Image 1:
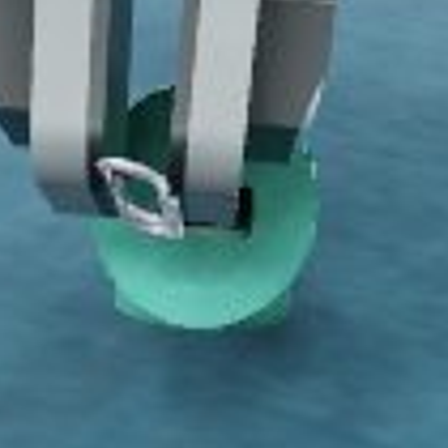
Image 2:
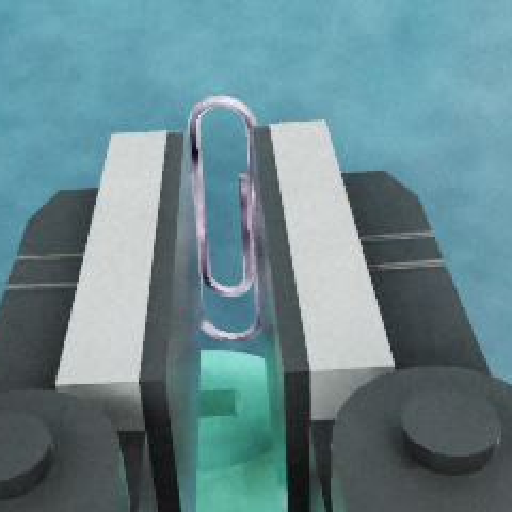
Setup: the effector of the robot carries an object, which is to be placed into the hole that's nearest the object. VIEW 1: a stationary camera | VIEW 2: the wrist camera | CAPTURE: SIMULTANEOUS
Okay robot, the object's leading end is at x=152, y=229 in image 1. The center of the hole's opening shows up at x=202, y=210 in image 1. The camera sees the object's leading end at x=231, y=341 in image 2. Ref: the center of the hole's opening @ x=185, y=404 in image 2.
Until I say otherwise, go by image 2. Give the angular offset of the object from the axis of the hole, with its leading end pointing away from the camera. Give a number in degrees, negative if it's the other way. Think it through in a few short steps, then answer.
If it were straight, the object would be seen about 64° from end-on
It's seen about 51° from end-on
Its tail end leans 64 - 51 = 13° closer to the camera, so its leading end points farther from the camera
So: +13
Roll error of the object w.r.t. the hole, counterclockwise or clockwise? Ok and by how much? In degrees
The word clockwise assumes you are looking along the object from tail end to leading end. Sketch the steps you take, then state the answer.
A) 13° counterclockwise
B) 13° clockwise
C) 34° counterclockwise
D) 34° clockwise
Across its leading end, its midline runs from x=204, y=339 to x=258, y=343
Matched to the hole, that would run from x=204, y=343 to x=259, y=339
So it's rolled about 13° clockwise
So: B
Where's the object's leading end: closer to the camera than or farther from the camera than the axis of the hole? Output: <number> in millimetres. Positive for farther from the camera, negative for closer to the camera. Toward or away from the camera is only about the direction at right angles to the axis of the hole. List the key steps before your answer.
Leading end at x=231, y=341, hole at x=185, y=404
Gap along the axis ≈ 6.3 mm
Pushed straight in, it lands at x=235, y=392
Its miss has a component of 8.2 px farther from the camera
Scale that way ≈ 4.46 px/mm
Offset = 8.2 / 4.46 = 1.8 mm
So: +1.8
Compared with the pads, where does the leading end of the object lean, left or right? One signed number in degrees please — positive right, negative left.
0
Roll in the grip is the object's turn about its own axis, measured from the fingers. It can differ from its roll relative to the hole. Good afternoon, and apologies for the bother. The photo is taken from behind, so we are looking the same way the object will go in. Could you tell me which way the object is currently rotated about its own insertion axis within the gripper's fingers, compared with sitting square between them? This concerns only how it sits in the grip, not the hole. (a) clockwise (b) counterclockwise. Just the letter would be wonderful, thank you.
a
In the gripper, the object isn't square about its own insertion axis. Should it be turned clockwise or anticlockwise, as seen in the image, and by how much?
anticlockwise, 12°
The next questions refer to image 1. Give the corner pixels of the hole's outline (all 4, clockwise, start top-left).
x=152, y=180, x=256, y=186, x=252, y=239, x=149, y=233
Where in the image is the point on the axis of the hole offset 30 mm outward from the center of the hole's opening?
x=195, y=225
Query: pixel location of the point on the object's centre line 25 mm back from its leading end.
x=137, y=178
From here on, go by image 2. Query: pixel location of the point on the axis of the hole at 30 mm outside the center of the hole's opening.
x=160, y=135
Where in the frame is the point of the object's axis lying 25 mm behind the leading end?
x=217, y=134
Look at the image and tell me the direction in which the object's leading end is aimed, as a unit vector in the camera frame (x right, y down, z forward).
[0.06, 0.83, 0.56]
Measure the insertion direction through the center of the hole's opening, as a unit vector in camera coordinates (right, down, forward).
[0.07, 0.93, 0.35]
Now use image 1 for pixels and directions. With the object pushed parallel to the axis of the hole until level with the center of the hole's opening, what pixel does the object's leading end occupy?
x=156, y=226
